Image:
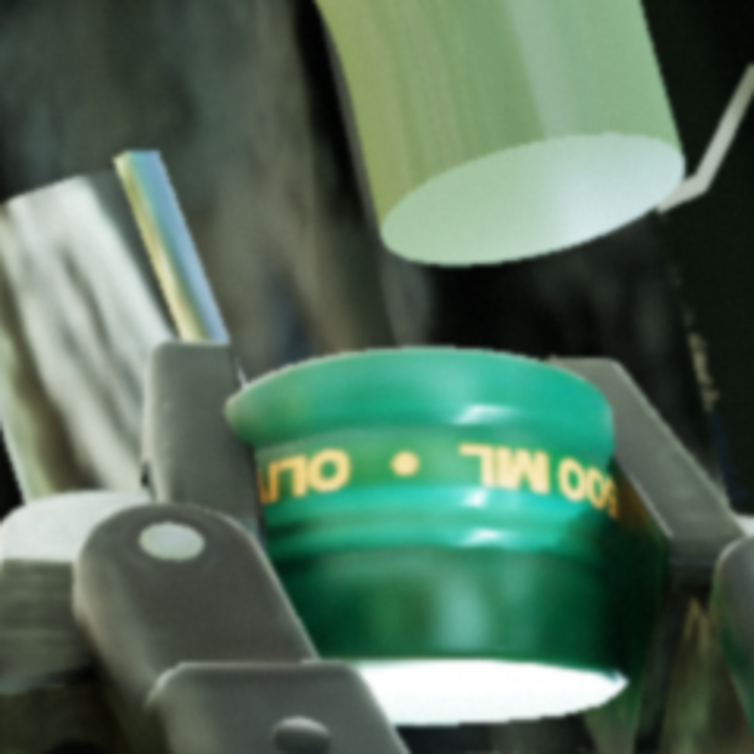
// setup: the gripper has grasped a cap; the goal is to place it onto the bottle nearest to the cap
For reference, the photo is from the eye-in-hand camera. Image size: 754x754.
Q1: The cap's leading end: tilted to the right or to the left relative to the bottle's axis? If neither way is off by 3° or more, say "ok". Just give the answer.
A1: right

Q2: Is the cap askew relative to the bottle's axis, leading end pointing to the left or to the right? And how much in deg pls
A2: right, 9°

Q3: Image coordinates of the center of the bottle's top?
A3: (531, 203)

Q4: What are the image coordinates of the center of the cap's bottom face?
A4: (411, 407)

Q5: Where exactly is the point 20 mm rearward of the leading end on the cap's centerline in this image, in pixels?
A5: (420, 653)

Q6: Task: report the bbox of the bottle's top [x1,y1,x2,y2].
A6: [379, 133, 683, 264]

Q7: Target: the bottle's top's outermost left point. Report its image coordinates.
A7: (380, 238)

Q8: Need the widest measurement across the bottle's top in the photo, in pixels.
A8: 314 px

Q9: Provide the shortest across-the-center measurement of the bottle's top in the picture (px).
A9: 110 px

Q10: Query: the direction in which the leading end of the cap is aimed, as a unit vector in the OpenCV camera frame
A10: [0.03, -0.94, 0.35]

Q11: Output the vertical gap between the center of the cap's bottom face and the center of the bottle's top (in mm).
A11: 15.7 mm

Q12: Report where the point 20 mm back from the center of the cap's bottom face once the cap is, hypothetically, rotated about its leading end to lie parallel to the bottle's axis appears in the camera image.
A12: (464, 650)
